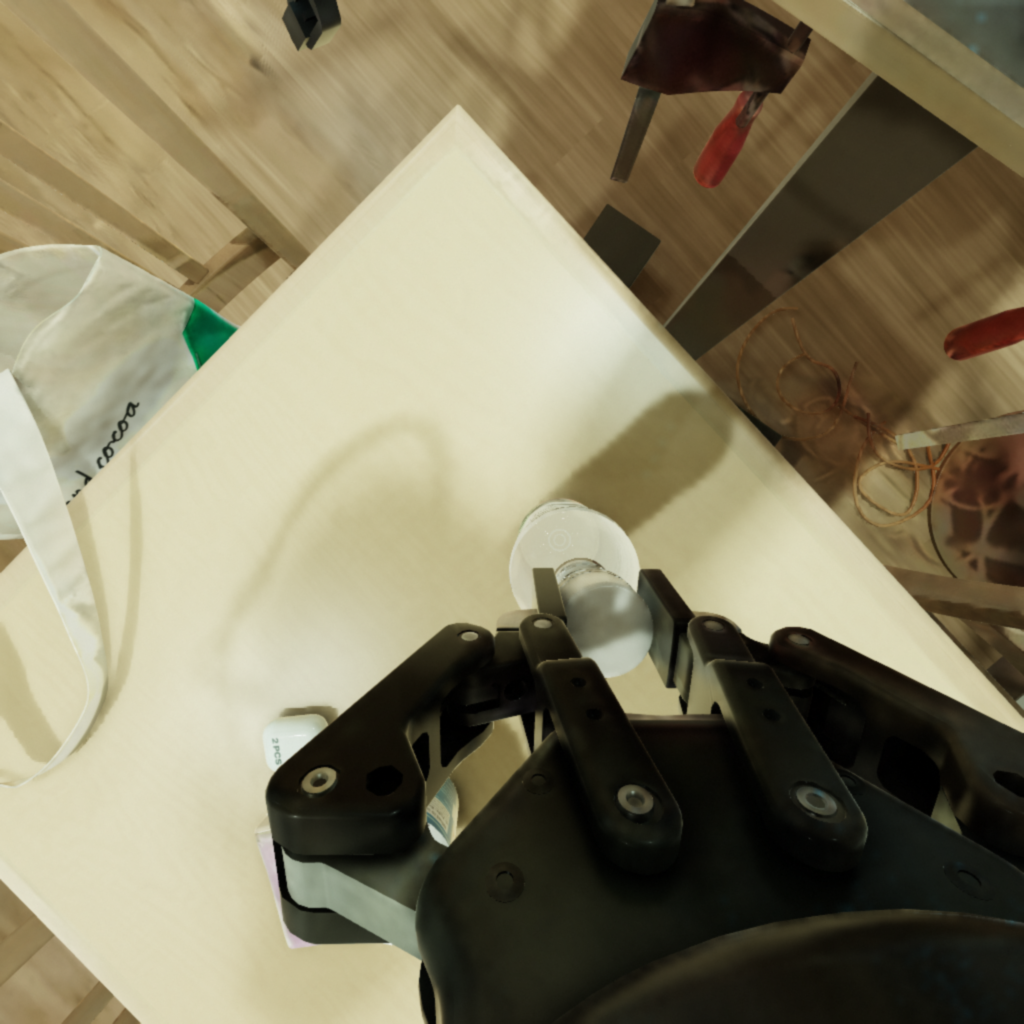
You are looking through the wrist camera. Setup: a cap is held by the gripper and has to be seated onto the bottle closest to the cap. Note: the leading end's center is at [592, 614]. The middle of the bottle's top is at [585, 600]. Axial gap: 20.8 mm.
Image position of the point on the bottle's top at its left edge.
[553, 599]

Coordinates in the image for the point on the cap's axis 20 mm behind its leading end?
[604, 628]

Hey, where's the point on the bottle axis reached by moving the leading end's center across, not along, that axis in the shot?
[592, 614]

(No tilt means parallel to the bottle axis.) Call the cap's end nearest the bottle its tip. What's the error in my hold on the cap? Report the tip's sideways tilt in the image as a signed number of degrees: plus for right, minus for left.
-3°
